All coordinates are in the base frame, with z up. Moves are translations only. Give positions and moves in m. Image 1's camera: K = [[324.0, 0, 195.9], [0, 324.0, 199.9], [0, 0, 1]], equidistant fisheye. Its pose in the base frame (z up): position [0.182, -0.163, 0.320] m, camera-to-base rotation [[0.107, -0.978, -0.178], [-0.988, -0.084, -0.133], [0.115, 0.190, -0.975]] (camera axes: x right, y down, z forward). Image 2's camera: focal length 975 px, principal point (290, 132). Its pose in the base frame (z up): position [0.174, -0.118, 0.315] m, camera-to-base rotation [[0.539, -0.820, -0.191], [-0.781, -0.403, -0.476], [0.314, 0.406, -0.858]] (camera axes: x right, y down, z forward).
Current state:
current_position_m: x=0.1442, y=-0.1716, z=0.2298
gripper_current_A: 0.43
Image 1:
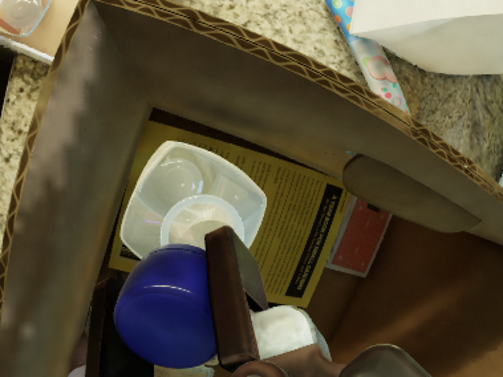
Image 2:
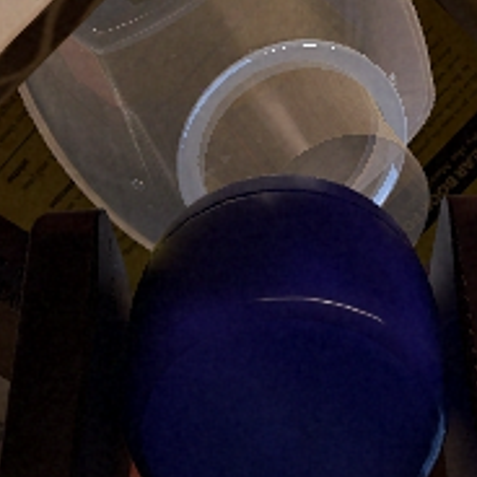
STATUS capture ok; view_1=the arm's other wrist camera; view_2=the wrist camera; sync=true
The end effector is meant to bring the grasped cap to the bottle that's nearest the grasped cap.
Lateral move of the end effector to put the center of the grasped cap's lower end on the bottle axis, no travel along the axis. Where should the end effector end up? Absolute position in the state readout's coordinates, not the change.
x=0.1511, y=-0.1810, z=0.2298

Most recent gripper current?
0.43 A
